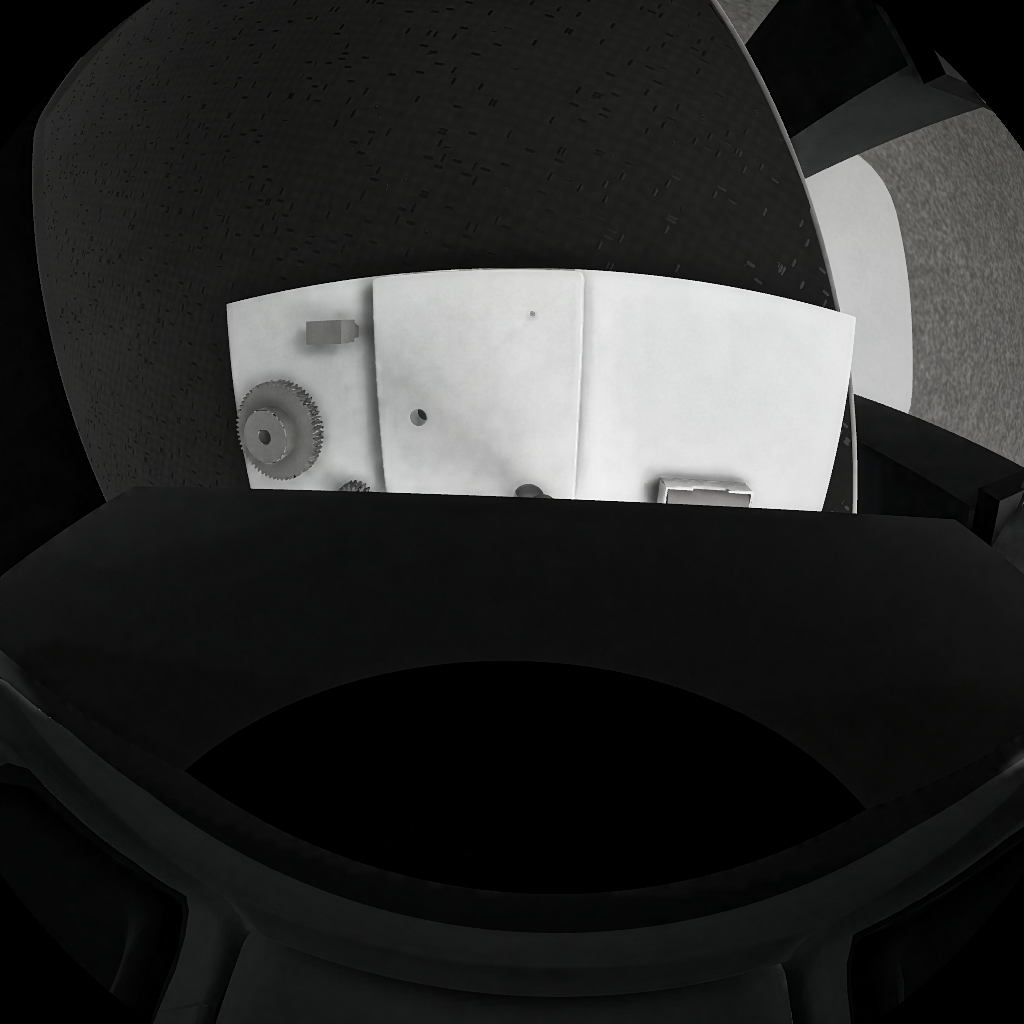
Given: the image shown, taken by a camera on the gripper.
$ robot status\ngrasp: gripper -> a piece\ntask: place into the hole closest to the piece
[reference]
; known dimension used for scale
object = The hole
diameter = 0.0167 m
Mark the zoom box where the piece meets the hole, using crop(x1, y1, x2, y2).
crop(490, 450, 590, 550)
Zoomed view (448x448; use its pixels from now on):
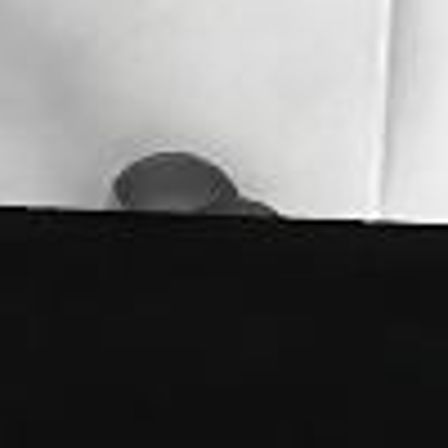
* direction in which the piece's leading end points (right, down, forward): [0.08, -0.28, 0.96]
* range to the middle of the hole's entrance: 23.2 cm
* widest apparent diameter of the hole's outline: 140 px
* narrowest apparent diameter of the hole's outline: 128 px
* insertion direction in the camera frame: [0.10, -0.41, 0.90]
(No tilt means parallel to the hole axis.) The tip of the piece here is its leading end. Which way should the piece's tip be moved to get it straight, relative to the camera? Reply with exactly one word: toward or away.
toward
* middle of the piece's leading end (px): (235, 263)
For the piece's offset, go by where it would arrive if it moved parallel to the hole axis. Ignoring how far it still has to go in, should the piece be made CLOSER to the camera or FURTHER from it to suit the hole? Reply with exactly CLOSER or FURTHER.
CLOSER
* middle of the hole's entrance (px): (172, 218)
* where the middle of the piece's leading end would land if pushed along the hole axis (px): (237, 243)
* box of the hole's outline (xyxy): [103, 153, 243, 282]
